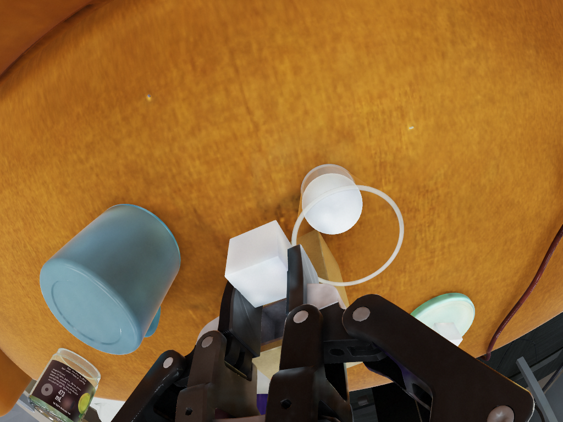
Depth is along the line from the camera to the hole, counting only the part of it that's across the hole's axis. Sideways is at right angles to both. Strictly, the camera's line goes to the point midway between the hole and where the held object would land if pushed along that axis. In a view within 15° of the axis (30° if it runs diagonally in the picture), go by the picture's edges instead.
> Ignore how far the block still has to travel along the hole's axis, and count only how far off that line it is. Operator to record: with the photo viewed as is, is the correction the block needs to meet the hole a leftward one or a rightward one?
Leftward
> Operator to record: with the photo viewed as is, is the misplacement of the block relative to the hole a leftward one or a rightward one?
Rightward
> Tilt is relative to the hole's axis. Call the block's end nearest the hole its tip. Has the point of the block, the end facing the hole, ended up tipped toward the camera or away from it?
Away from it
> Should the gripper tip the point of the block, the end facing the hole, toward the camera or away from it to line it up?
Toward the camera
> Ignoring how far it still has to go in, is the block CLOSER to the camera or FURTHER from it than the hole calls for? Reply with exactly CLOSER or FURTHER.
CLOSER
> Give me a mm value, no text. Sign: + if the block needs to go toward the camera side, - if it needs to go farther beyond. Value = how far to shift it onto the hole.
-5
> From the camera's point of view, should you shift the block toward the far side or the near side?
The far side
